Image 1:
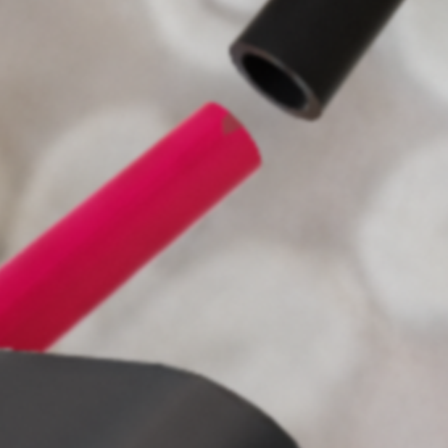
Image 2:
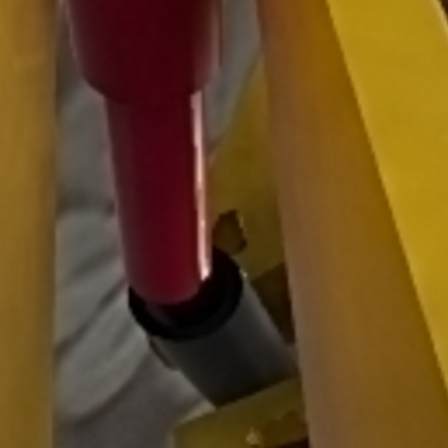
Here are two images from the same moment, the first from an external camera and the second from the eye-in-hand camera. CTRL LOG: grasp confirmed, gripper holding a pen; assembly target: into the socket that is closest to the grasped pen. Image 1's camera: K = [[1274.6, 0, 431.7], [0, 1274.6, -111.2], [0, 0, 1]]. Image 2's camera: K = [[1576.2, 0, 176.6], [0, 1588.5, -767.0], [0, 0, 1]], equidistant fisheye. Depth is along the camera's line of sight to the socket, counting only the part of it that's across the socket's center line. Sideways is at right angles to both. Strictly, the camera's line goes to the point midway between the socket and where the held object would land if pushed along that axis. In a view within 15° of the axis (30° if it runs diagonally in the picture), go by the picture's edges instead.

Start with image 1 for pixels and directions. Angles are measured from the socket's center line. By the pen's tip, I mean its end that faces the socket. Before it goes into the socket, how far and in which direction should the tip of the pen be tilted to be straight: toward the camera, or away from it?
4° toward the camera
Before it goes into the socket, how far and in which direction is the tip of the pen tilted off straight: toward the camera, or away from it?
4° away from the camera
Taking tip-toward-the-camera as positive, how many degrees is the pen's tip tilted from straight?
-4 degrees
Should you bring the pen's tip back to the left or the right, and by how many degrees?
The left, 12°
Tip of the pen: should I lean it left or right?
Left.
